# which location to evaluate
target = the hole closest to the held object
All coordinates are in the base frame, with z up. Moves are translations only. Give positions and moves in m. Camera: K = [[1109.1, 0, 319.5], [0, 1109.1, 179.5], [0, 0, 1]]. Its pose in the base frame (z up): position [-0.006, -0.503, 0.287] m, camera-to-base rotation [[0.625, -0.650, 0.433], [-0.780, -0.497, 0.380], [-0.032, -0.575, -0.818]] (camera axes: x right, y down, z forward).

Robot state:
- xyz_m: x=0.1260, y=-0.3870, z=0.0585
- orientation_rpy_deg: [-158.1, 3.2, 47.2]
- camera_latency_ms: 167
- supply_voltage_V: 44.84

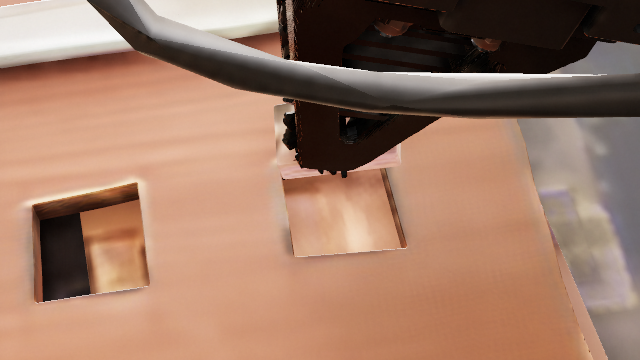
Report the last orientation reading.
[-158.1, 3.2, 47.2]
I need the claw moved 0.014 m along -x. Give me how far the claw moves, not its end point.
x=-0.0140, y=0.0000, z=0.0000
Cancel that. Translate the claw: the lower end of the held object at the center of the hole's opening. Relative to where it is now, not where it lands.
x=-0.0004, y=0.0007, z=-0.0285
